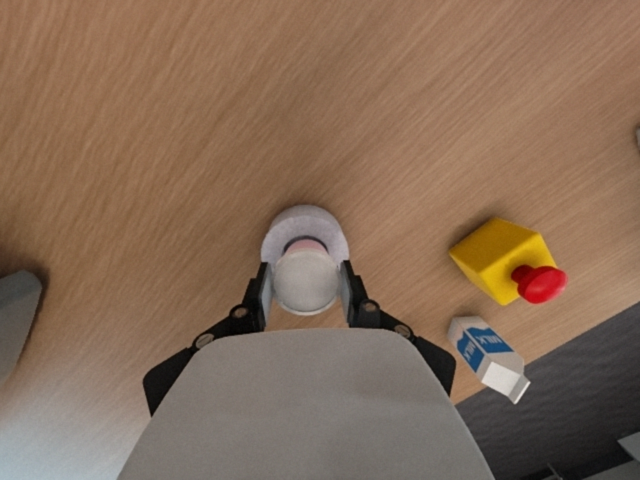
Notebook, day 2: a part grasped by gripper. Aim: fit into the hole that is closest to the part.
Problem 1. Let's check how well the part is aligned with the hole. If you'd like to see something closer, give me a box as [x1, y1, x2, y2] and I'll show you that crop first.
[250, 190, 370, 310]
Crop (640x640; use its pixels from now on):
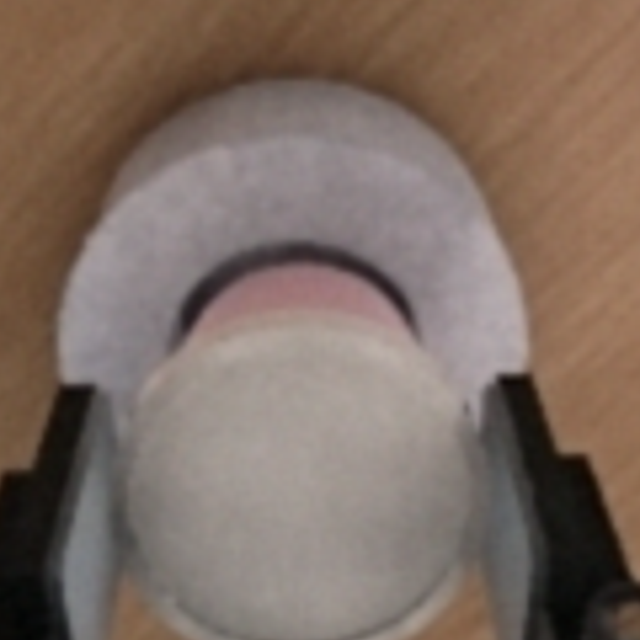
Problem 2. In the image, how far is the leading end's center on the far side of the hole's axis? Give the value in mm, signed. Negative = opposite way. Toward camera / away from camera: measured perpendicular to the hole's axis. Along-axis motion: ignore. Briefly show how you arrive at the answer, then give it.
Leading end at (301, 374), hole at (296, 359)
Gap along the axis ≈ 6.2 mm
Pushed straight in, it lands at (301, 358)
Its miss has a component of 0.6 px toward the camera
Scale that way ≈ 4.49 px/mm
Offset = 0.6 / 4.49 = 0.1 mm
Answer: -0.1
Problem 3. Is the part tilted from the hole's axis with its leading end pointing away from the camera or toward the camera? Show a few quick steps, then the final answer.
If it were straight, the part would be seen about 30° from end-on
It's seen about 23° from end-on
Its back end leans 30 - 23 = 7° toward the camera, so its leading end points away from the camera
Answer: away
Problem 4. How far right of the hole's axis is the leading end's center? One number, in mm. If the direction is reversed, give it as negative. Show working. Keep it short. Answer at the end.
Leading end at (301, 374), hole at (296, 359)
Gap along the axis ≈ 6.2 mm
Pushed straight in, it lands at (301, 358)
Its miss has a component of 5.1 px right
Scale that way ≈ 5.12 px/mm
Offset = 5.1 / 5.12 = 1.0 mm
Answer: 1.0
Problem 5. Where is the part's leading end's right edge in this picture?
(416, 373)
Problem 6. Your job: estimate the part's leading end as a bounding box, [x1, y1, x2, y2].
[184, 263, 416, 478]
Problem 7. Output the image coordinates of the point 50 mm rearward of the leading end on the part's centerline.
(301, 506)
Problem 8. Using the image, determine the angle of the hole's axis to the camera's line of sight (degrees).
29°
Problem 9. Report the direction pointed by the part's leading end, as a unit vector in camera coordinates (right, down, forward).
[-0.06, -0.29, 0.95]
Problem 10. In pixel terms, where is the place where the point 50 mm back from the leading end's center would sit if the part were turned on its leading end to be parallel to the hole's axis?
(302, 542)
